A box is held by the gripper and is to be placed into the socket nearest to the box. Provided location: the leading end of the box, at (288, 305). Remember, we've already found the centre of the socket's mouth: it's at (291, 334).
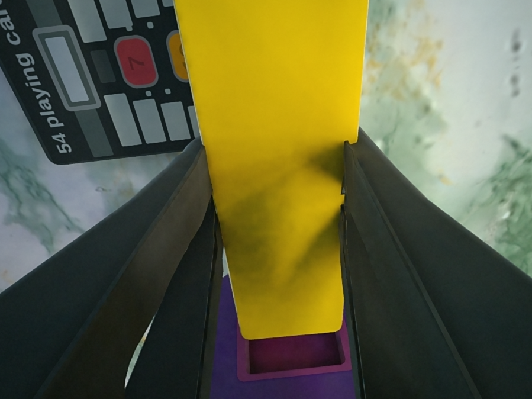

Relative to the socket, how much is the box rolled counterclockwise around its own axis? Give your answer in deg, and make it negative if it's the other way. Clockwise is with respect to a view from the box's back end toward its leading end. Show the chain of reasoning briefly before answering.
Across its leading end, its midline runs from (242, 310) to (334, 301)
Matched to the socket, that would run from (242, 310) to (334, 301)
So it's rolled about 0°
So: 0
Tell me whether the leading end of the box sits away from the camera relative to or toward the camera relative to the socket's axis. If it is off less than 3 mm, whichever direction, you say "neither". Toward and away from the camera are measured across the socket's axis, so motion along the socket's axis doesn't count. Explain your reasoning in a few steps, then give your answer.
Leading end at (288, 305), socket at (291, 334)
Gap along the axis ≈ 18.5 mm
Pushed straight in, it lands at (291, 338)
Its miss has a component of 4.3 px toward the camera
Scale that way ≈ 2.66 px/mm
Offset = 4.3 / 2.66 = 1.6 mm
So: neither
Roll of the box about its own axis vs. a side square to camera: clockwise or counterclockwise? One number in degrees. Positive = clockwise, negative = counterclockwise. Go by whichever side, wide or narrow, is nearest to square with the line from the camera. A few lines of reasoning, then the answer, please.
Across its leading end, its midline runs from (242, 310) to (334, 301)
Square to the camera, that would run from (242, 308) to (335, 303)
So it's rolled about 3° counterclockwise
So: -3
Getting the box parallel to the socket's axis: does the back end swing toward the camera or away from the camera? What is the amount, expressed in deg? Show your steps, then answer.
Leading end at (288, 305)
50 mm back along its center line: (280, 177)
If it were straight, that would be at (274, 175)
The difference has a component of 2.8 px toward the camera
At about 2.58 px/mm, that's 2.8 / 2.58 = 1.1 mm
Its back end leans asin(1.1 / 50) = 1° that way, so its leading end points away from the camera
So: Away, 1°
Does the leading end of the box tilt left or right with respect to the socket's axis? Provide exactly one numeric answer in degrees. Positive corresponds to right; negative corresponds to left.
-2
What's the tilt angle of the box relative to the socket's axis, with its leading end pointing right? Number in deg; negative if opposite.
-2
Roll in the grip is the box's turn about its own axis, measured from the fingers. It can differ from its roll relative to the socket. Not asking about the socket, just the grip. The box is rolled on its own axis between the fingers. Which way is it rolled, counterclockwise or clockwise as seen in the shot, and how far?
Counterclockwise, 6°
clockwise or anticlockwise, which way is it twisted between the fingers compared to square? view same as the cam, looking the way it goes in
anticlockwise
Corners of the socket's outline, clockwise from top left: (244, 309), (332, 299), (346, 364), (245, 374)
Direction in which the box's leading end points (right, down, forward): [0.08, 0.76, 0.65]
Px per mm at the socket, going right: 3.0
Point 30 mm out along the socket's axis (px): (285, 277)
